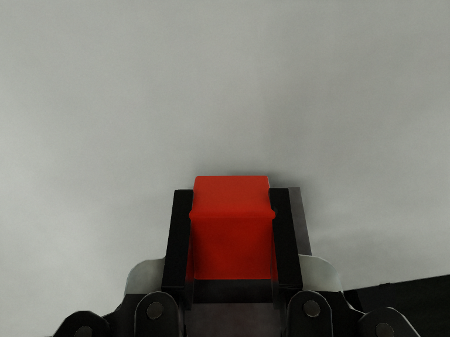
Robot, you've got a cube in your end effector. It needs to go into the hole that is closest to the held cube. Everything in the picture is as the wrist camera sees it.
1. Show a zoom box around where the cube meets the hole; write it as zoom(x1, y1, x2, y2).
zoom(140, 147, 330, 337)
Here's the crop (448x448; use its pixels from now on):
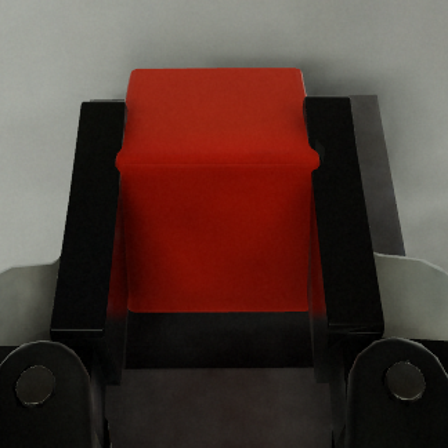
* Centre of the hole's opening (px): (217, 269)
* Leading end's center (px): (218, 254)
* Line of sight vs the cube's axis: 50°
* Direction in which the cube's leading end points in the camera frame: [0.02, 0.90, 0.43]
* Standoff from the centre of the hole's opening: 7 mm
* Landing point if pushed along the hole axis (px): (219, 273)
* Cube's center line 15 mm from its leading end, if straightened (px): (217, 211)

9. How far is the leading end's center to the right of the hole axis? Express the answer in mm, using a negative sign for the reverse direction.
0

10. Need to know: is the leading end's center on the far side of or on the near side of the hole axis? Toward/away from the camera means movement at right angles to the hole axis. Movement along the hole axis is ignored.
Near side

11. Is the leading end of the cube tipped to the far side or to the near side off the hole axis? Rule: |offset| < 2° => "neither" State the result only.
Near side

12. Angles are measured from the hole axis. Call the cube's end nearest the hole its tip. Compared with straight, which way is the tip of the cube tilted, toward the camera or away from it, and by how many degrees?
Toward the camera, 23°
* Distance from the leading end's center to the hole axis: 1 mm
